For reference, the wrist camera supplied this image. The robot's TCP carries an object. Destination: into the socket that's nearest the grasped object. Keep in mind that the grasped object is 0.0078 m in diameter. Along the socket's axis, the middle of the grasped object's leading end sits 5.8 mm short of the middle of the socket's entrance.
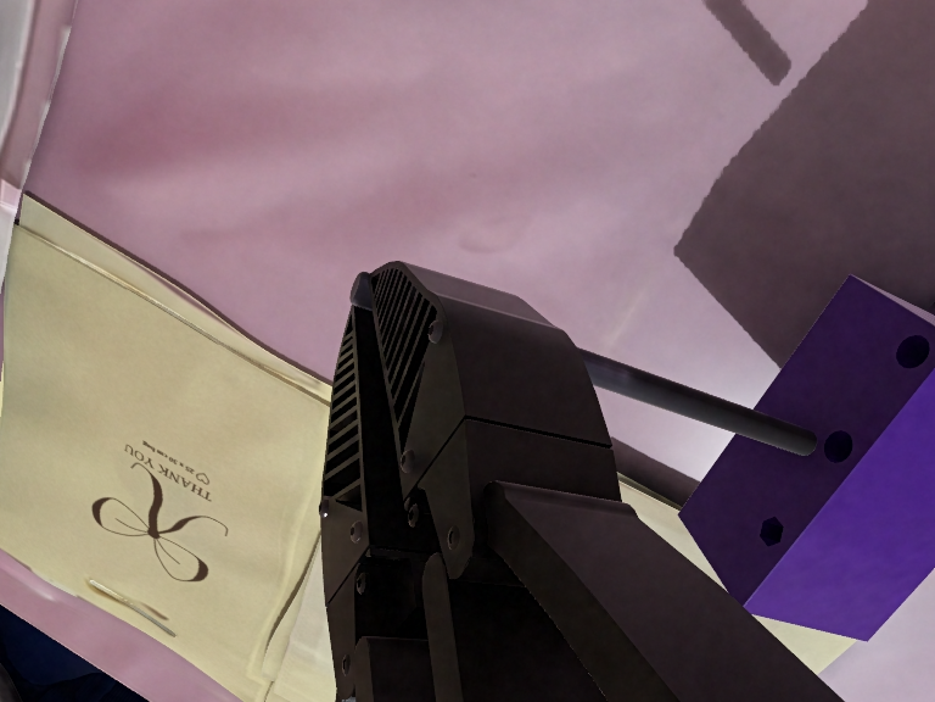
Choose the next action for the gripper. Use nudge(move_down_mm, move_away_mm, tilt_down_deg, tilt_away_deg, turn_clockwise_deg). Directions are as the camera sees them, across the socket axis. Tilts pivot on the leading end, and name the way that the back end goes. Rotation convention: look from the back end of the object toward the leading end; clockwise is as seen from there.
nudge(-2.1, -5.1, -1, 0, 0)
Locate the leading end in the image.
(807,443)
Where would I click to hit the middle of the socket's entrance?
(838,446)
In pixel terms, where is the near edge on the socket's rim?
(851,451)
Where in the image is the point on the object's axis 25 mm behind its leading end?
(743,421)
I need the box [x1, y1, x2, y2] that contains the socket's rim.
[824, 430, 852, 462]
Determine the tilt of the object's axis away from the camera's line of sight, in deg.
43.0
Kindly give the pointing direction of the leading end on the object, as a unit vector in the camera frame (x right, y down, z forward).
[0.88, 0.29, 0.37]
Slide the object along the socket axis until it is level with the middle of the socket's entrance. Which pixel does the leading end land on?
(821,448)
